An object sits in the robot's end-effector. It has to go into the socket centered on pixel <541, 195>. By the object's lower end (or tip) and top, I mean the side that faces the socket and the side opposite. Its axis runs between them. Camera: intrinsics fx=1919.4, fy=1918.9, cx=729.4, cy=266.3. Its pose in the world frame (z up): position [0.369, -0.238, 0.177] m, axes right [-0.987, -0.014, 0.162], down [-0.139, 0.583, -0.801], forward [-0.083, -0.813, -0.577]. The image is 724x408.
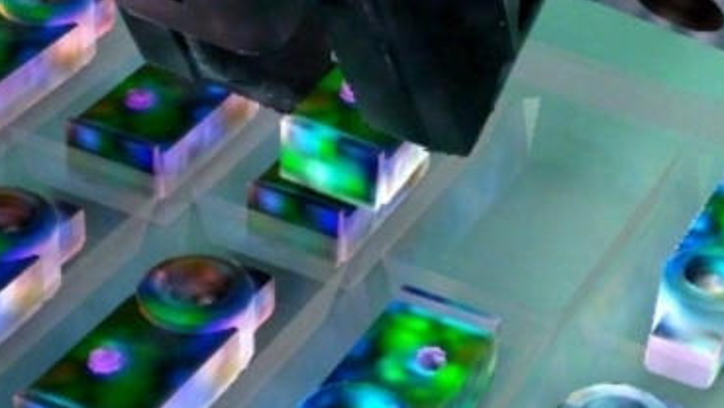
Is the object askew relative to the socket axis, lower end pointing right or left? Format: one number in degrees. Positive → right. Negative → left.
0

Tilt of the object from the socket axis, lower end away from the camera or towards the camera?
away

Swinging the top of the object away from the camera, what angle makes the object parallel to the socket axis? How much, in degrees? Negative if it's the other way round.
+6

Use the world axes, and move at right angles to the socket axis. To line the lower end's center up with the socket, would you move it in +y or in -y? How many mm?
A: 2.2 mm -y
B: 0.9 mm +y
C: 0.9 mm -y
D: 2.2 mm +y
C

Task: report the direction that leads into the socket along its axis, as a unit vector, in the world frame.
[0.00, 0.00, -1.00]

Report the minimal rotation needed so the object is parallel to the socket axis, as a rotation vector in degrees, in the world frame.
[6, 1, 0]

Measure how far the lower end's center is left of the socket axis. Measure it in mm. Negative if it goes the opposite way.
+17.6

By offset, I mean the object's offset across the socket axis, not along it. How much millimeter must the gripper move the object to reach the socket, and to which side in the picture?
17.6 mm to the right

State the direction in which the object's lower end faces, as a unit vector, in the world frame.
[0.02, -0.11, -0.99]

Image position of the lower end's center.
[396, 115]

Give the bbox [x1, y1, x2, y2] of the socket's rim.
[379, 93, 685, 316]

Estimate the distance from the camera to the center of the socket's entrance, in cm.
22.9 cm

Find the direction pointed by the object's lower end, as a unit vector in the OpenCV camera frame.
[-0.17, 0.73, 0.66]

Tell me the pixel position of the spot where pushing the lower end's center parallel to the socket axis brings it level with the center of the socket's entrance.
[392, 178]

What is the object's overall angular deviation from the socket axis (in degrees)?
6 degrees
